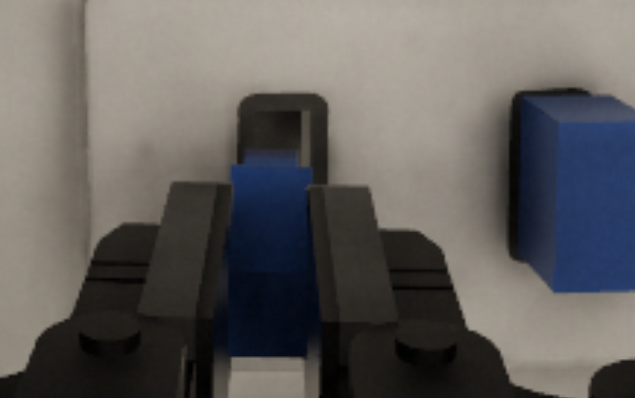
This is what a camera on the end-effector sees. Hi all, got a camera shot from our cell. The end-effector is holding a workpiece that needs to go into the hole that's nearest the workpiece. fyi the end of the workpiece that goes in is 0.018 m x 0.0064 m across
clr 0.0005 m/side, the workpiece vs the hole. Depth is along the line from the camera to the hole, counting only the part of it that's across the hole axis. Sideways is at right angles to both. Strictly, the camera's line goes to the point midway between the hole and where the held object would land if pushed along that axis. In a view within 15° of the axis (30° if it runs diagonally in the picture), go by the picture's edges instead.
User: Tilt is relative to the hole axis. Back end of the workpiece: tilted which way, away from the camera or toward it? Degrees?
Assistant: Away from the camera, 3°

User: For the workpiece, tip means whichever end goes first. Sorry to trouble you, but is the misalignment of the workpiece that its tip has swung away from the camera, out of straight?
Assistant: No

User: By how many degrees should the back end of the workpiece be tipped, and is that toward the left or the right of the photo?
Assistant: 8°, toward the right.

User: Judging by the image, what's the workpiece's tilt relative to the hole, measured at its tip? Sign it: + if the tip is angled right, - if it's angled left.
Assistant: 8°

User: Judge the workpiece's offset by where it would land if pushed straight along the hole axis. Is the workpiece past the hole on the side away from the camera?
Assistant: Yes

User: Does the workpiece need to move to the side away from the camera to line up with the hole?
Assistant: No

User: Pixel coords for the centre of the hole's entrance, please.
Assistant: x=283, y=183

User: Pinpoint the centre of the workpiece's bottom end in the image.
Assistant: x=269, y=218

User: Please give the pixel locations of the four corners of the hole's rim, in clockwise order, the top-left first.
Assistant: x=253, y=110, x=312, y=109, x=311, y=255, x=254, y=256

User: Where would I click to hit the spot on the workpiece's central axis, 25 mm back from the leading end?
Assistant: x=268, y=307

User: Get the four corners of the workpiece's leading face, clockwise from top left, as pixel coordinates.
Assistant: x=244, y=148, x=297, y=149, x=294, y=287, x=242, y=285

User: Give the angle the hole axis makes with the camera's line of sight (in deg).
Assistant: 16 degrees

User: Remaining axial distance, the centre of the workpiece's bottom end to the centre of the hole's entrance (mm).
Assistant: 10 mm

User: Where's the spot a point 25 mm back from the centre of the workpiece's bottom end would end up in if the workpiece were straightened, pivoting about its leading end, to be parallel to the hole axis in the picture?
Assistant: x=293, y=284

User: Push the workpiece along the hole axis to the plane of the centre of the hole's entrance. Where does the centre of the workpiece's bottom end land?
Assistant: x=262, y=197
